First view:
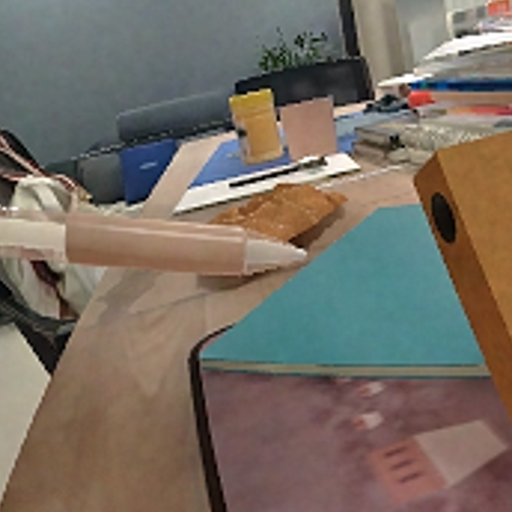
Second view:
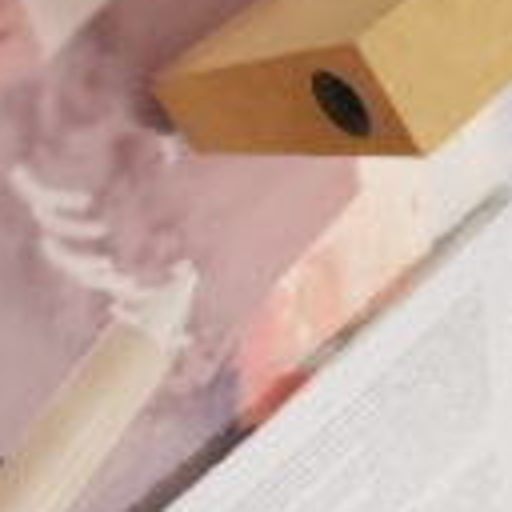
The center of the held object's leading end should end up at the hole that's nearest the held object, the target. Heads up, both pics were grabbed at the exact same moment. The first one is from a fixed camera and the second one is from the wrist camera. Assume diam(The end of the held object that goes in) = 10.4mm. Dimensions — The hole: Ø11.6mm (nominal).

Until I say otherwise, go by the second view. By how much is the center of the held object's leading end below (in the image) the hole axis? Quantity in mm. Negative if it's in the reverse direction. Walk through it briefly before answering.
Leading end at (193, 274), hole at (340, 104)
Gap along the axis ≈ 35.2 mm
Pushed straight in, it lands at (360, 132)
Its miss has a component of 34.3 px down in the image
Scale that way ≈ 6.4 px/mm
Offset = 34.3 / 6.4 = 5.4 mm
Answer: +5.4
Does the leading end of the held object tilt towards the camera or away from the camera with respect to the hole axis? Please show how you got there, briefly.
If it were straight, the held object would be seen about 78° from end-on
It's seen about 62° from end-on
Its back end leans 78 - 62 = 16° towards the camera, so its leading end points away from the camera
Answer: away
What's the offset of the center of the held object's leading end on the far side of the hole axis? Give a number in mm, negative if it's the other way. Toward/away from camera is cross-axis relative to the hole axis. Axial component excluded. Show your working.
The second view: leading end at (193, 274), hole at (340, 104)
The first view: leading end at (306, 254), hole at (443, 218)
Let g be the gap along the axis, d the offset away from the second view's camera, and s the offset downward in the second view
s ≈ 5.4 mm
In the second view it looks 32.0 mm out along the axis: 0.9 g + 0.44 d - 0.01 s = 32.0
In the first view it looks -1.6 mm across the axis (down is positive): 0.89 d - 0.46 s = -1.6
Solving: g = 35.1 mm, d = 1.0 mm
Answer: +1.0
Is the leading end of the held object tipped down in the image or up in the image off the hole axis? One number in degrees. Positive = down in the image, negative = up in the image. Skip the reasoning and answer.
-11
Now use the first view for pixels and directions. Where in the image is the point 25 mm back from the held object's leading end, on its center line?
(190, 247)
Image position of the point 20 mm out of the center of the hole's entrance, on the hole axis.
(367, 243)
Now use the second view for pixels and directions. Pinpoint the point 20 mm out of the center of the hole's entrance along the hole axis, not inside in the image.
(247, 181)
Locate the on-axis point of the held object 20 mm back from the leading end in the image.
(115, 378)
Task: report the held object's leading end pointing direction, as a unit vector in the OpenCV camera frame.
[0.52, -0.72, 0.47]
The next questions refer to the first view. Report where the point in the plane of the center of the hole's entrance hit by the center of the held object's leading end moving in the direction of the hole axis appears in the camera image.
(449, 209)
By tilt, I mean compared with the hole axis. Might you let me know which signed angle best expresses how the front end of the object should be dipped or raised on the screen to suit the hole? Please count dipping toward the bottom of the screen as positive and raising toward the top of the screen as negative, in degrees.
-19°
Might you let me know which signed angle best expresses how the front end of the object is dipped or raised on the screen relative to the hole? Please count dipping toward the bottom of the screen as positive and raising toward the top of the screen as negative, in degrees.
+19°
